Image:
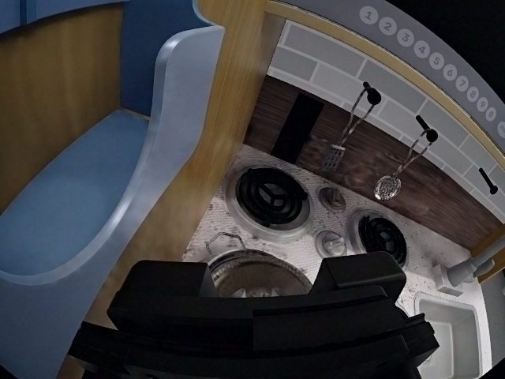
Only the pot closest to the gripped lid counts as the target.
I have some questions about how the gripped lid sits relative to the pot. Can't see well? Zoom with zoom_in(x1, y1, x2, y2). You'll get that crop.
zoom_in(160, 179, 360, 379)
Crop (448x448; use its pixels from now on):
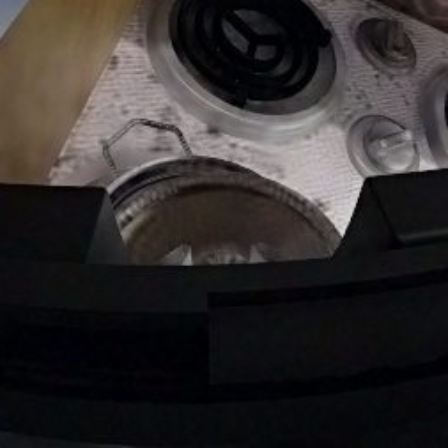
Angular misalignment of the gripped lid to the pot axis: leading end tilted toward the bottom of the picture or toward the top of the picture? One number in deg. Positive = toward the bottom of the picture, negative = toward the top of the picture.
+2
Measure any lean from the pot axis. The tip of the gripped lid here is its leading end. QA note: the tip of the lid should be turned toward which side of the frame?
Left
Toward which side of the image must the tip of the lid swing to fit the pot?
Left
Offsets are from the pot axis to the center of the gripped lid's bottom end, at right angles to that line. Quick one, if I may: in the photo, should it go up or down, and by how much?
Up, 13.3 mm
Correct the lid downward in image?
No
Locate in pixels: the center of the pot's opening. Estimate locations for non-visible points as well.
(208, 270)
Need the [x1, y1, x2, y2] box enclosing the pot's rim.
[79, 159, 322, 395]
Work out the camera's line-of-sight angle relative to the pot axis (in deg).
22°
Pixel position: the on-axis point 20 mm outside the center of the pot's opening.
(224, 256)
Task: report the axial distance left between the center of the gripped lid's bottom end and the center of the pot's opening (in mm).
21.0 mm
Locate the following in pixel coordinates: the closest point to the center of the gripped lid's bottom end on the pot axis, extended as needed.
(225, 255)
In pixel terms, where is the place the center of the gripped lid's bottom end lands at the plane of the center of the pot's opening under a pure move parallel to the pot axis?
(203, 303)
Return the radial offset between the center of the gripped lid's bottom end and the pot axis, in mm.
13.4 mm
